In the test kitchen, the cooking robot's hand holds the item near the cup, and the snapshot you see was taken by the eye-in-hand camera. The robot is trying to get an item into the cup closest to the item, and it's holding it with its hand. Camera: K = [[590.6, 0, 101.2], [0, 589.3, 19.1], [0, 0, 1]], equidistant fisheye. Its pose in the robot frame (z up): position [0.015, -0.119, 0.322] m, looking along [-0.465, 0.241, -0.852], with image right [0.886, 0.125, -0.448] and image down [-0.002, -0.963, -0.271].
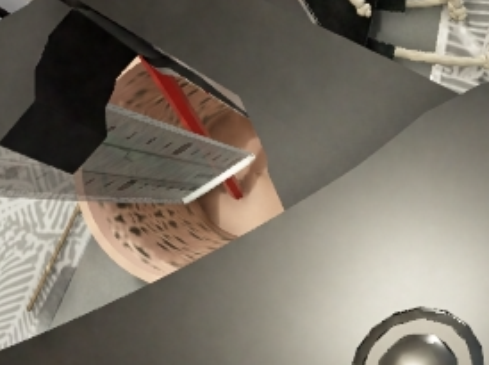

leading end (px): (220, 179)
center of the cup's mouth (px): (188, 162)
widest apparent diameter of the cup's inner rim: 237 px
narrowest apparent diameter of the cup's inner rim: 224 px
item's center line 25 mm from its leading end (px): (198, 176)
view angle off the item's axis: 16 deg
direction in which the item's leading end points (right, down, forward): [0.46, 0.29, 0.84]
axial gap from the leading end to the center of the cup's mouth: 1.7 mm
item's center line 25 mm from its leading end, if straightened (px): (199, 177)
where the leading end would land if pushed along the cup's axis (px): (222, 179)

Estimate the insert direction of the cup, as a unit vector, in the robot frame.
[0.00, 0.00, -1.00]

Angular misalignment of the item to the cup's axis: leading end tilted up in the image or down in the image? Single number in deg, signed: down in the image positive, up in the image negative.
1

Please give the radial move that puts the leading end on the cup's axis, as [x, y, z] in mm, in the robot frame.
[-13.2, 5.0, 0.0]

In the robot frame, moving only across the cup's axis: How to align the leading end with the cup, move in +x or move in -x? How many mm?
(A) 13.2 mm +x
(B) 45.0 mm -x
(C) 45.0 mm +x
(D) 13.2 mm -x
D

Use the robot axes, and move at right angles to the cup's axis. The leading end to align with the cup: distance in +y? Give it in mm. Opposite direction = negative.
5.0

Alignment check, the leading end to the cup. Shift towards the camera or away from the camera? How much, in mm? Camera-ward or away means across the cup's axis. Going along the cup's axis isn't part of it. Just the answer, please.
13.3 mm away

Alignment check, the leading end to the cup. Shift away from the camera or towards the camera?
away

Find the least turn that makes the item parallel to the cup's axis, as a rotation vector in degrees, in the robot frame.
[1, 1, 0]
